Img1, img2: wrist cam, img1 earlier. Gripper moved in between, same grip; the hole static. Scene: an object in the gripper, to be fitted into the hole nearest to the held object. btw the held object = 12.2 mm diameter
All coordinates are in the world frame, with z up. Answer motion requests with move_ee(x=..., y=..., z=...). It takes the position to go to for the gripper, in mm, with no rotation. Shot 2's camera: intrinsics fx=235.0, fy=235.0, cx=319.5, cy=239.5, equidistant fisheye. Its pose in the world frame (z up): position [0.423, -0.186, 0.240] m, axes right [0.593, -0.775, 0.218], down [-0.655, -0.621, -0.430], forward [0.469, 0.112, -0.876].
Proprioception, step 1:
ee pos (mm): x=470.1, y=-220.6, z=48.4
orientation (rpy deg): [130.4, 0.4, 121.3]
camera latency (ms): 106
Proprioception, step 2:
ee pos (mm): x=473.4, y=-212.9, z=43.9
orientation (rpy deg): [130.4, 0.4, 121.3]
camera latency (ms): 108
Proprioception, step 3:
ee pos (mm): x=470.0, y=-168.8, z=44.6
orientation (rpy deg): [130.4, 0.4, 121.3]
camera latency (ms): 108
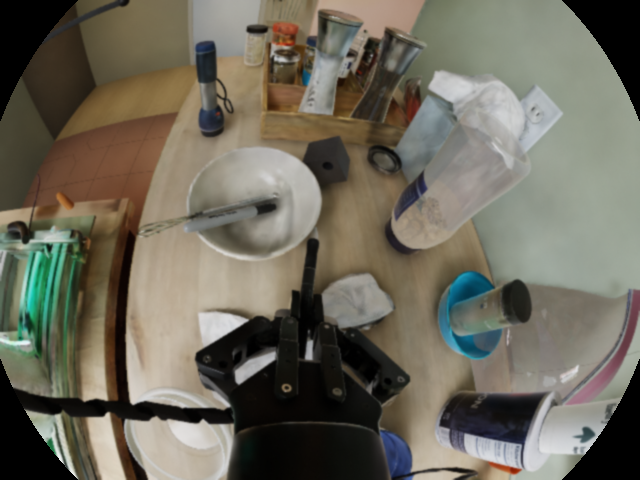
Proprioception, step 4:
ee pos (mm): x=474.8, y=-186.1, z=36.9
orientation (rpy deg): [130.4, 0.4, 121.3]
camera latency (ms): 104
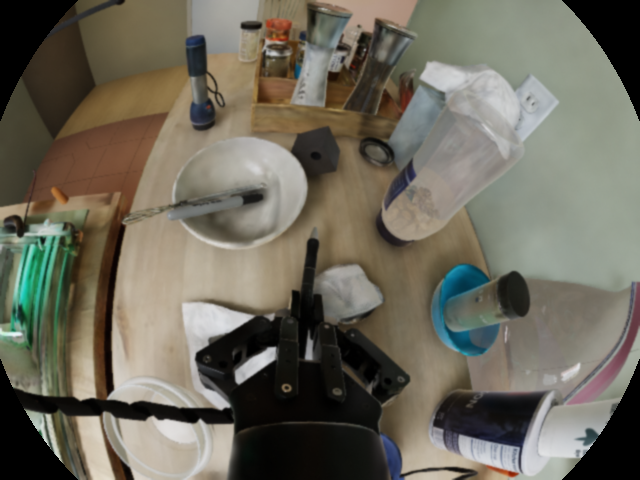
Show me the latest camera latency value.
104 ms

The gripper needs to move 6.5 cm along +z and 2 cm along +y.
move_ee(x=474.8, y=-166.1, z=101.9)
